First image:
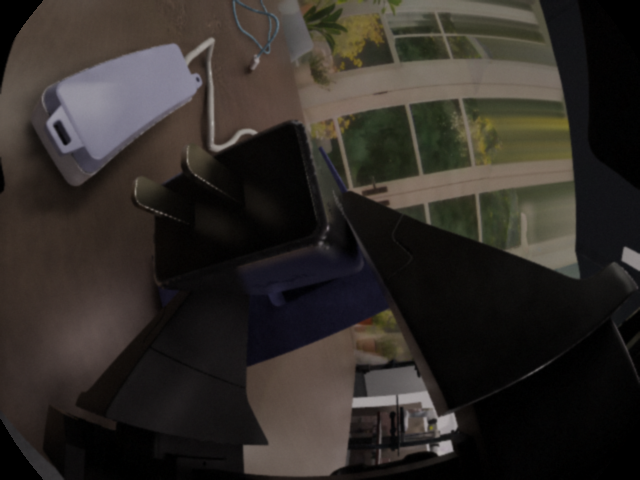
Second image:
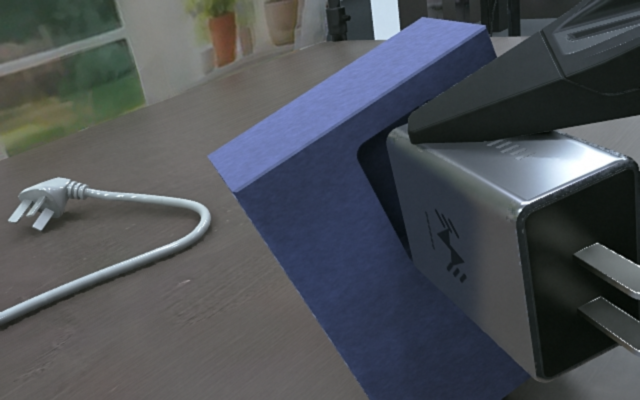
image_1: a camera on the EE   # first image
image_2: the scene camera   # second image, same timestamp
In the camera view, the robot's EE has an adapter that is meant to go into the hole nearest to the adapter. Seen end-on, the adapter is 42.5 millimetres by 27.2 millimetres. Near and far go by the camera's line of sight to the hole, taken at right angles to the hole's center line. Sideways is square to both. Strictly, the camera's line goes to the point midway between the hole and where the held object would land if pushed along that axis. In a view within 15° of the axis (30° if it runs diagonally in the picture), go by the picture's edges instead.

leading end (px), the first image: [302, 250]
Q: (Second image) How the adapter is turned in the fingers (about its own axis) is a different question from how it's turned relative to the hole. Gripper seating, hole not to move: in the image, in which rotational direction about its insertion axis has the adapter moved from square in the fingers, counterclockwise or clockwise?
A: Clockwise
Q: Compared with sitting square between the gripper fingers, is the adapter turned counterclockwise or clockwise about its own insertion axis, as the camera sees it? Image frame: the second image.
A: Clockwise
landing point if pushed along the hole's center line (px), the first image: [312, 254]
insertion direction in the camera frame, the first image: [0.25, 0.20, 0.95]
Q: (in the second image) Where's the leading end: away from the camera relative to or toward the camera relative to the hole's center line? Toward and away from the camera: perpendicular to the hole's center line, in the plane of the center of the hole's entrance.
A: toward
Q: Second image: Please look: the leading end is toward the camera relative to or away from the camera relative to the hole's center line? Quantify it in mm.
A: toward, 3.4 mm
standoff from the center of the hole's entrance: 12.6 mm
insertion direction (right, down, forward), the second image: [-0.35, -0.33, 0.88]
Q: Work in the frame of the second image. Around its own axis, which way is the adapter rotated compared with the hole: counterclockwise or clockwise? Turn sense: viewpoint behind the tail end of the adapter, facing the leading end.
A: clockwise
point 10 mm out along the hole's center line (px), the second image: [444, 195]
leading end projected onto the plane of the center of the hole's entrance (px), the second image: [420, 173]
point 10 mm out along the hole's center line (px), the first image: [296, 255]
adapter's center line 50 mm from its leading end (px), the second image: [579, 274]
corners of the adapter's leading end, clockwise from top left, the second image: [381, 131], [477, 93], [498, 234], [414, 272]
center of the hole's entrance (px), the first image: [303, 258]
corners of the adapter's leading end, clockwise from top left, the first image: [250, 232], [347, 201], [366, 270], [260, 296]
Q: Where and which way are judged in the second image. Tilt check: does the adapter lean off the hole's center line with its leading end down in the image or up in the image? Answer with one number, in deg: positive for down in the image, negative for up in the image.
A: -1
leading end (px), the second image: [444, 187]
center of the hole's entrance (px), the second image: [425, 184]
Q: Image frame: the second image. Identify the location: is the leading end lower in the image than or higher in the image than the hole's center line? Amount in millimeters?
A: higher, 2.1 mm
